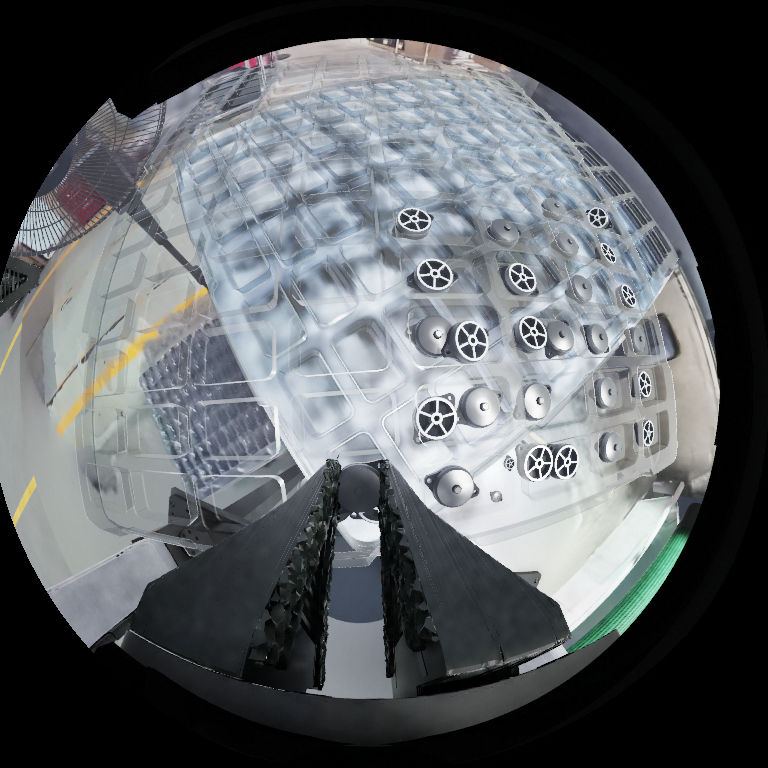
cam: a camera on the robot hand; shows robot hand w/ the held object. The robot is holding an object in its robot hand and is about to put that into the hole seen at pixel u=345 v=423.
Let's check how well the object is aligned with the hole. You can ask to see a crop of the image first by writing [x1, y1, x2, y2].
[150, 270, 480, 600]
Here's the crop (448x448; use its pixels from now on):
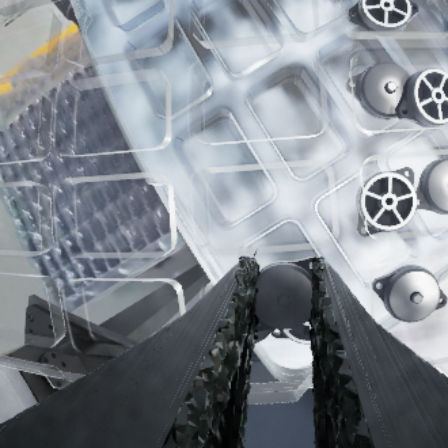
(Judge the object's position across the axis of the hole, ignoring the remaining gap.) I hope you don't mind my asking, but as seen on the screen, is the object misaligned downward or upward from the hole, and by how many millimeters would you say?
Downward, 24.2 mm
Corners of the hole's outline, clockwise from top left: (191, 167), (333, 156), (341, 247), (197, 257)
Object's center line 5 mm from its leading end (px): (284, 297)
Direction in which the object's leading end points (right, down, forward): [-0.08, 0.16, 0.98]
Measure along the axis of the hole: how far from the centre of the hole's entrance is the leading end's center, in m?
Can't tell exactly when looking along the axis: probably 0.0000 to 0.0080 m. A side view would help.
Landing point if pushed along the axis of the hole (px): (284, 291)
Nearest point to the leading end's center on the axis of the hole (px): (264, 208)
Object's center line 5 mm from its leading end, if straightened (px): (284, 298)
